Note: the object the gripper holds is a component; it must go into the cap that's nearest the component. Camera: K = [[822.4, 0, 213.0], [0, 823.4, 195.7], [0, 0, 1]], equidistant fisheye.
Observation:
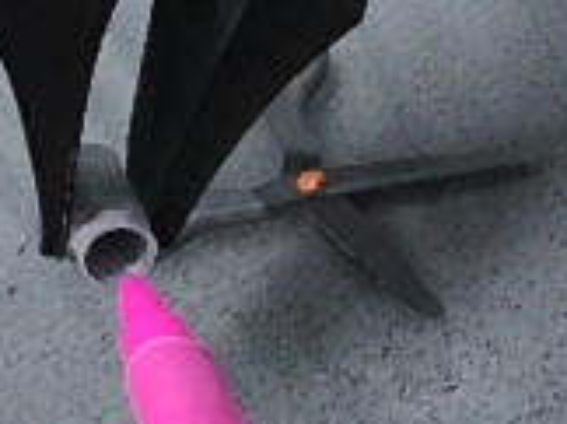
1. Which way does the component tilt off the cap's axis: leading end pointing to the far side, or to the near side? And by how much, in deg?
2° to the near side
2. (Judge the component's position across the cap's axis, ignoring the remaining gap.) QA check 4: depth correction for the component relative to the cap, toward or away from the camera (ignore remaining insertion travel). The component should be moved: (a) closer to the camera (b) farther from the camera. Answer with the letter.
a
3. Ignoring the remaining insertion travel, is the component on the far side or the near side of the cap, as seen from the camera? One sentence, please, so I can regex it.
It is on the far side.
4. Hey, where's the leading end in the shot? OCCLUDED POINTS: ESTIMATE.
(129, 277)
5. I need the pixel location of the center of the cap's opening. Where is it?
(117, 256)
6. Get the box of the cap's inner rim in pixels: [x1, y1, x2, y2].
[84, 228, 150, 284]
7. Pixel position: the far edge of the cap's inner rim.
(127, 281)
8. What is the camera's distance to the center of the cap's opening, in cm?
15.2 cm
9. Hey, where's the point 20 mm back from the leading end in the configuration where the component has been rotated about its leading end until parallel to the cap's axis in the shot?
(157, 346)
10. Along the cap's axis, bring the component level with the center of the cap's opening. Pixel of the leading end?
(124, 264)
